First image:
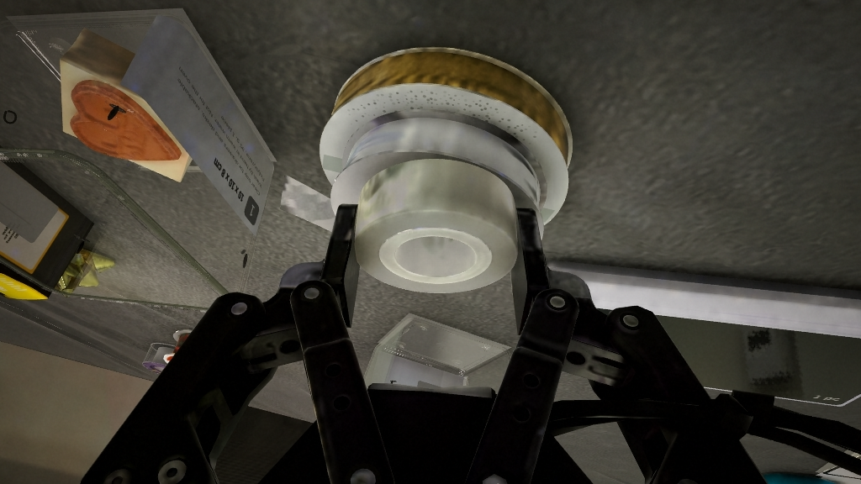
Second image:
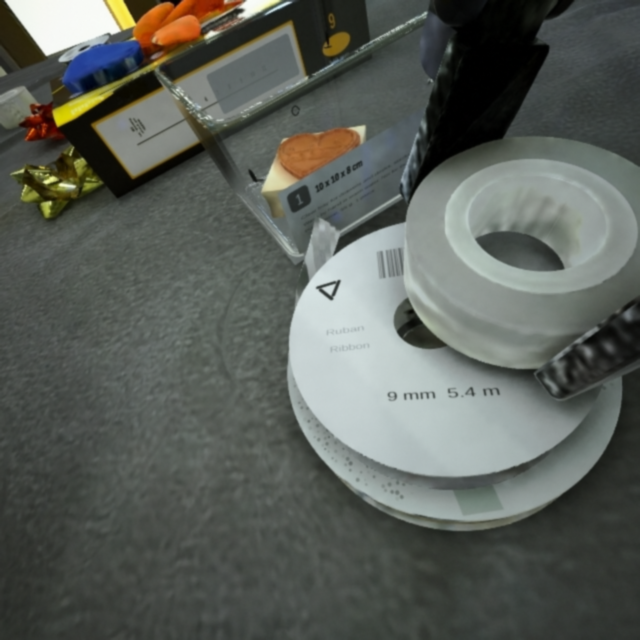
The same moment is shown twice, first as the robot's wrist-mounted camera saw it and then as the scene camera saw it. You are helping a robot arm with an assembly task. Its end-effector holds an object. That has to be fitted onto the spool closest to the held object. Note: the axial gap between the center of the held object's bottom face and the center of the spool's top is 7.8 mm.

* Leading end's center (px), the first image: (433, 208)
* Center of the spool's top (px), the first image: (434, 223)
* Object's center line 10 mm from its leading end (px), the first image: (432, 232)
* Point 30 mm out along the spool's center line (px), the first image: (419, 292)
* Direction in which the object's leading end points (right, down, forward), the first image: [0.03, -0.85, 0.52]
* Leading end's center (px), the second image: (505, 268)
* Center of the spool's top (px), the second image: (428, 318)
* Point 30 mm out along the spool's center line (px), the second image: (426, 239)
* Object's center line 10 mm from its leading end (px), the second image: (517, 244)
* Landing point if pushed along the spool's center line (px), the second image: (501, 287)
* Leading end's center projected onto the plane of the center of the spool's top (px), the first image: (437, 190)
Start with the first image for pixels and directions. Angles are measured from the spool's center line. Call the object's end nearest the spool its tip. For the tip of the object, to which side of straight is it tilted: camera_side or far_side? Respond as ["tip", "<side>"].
["tip", "far_side"]
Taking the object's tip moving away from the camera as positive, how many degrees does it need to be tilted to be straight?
-2°
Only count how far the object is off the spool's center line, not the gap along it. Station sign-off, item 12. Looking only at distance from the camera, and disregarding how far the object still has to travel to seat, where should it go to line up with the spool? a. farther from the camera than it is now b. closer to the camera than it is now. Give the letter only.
a
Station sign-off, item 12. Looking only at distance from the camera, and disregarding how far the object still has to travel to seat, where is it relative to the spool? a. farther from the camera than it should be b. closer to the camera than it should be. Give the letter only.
b
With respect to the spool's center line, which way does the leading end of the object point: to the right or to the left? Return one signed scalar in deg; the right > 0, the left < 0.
-9
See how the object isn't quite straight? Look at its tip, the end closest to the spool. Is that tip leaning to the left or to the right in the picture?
Left
